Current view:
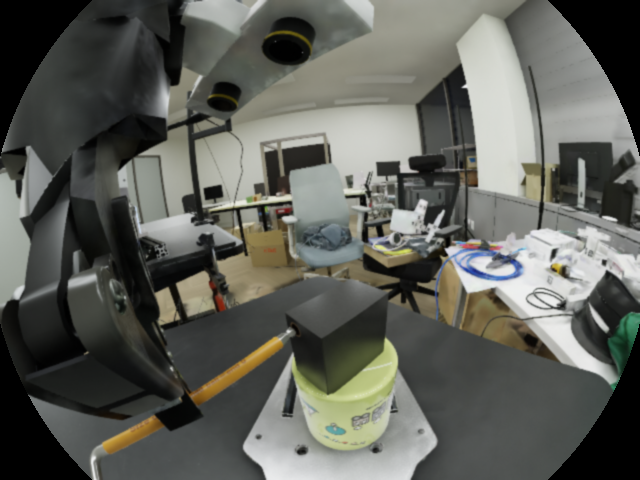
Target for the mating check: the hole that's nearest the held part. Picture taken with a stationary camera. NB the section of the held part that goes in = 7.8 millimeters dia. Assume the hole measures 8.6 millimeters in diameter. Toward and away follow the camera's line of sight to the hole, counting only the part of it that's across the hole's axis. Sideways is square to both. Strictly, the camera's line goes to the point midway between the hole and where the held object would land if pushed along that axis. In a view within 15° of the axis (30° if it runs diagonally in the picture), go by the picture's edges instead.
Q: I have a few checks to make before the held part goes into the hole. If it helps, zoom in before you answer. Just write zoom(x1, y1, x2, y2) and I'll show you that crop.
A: zoom(230, 280, 330, 380)
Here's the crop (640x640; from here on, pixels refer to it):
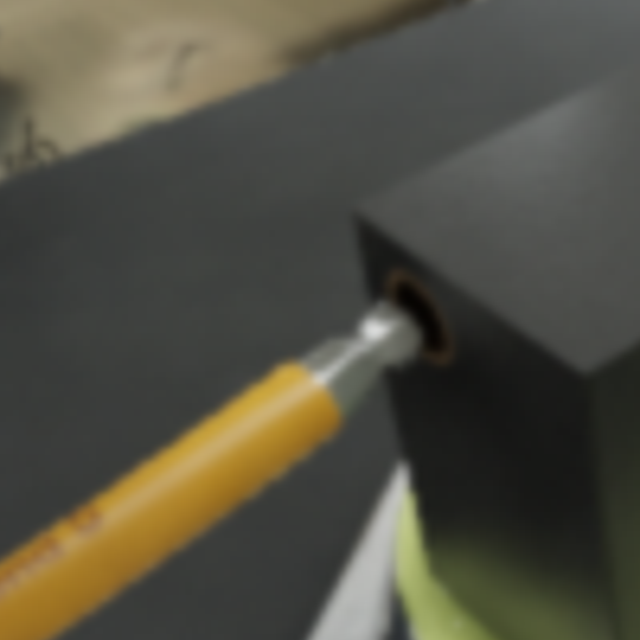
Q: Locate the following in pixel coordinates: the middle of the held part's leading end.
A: (407, 324)
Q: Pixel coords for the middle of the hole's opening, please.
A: (419, 317)
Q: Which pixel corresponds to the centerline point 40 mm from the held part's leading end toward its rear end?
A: (67, 574)
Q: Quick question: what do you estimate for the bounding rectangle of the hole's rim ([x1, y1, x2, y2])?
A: [393, 279, 445, 356]
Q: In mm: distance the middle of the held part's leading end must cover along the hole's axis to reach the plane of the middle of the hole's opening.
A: 2.0 mm
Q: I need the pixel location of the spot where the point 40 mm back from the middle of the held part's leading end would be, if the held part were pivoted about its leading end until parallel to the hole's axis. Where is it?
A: (30, 514)
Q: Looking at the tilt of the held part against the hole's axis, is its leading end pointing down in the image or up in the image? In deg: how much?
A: up, 9°
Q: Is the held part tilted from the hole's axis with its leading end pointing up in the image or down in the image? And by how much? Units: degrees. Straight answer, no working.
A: up, 9°
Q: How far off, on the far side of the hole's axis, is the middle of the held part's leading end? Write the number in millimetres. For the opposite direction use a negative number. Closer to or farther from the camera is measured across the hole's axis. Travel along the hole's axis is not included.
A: -1.6
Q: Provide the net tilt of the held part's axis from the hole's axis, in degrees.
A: 9°
